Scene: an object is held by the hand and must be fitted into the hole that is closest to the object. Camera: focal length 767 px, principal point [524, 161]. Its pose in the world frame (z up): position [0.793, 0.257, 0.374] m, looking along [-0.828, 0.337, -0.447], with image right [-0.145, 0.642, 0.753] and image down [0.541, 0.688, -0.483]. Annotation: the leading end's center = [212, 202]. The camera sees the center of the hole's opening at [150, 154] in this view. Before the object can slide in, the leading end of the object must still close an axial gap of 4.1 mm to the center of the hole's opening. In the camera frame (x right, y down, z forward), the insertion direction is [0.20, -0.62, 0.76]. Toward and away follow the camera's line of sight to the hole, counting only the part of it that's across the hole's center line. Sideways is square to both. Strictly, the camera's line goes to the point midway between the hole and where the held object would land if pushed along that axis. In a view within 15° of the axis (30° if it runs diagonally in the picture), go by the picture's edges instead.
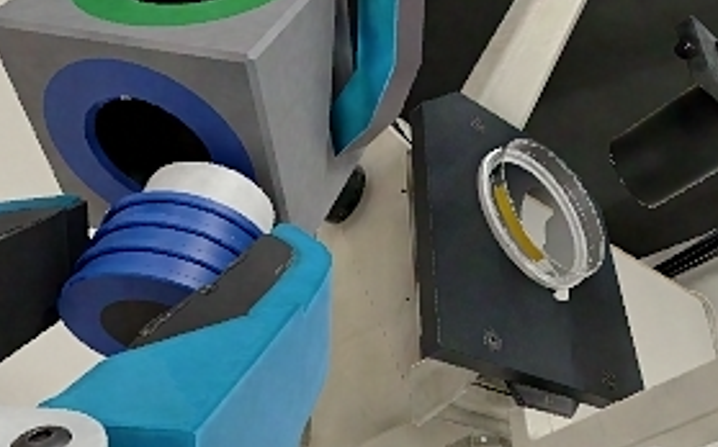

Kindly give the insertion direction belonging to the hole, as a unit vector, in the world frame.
[-0.99, -0.04, 0.11]
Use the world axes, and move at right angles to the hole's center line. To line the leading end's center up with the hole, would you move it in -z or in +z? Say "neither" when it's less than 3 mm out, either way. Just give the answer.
-z
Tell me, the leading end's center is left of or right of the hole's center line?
Right
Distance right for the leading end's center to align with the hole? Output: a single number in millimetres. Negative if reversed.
-19.5
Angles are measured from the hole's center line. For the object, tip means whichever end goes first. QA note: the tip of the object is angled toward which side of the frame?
Left
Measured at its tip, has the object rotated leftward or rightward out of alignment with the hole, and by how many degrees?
Leftward, 10°
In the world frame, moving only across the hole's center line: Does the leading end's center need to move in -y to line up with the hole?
Yes
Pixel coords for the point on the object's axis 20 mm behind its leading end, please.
[185, 263]
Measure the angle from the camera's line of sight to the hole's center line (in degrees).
53
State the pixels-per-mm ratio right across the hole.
4.1
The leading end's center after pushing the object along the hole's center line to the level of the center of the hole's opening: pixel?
[220, 192]
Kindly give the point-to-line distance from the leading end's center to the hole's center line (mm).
19.9
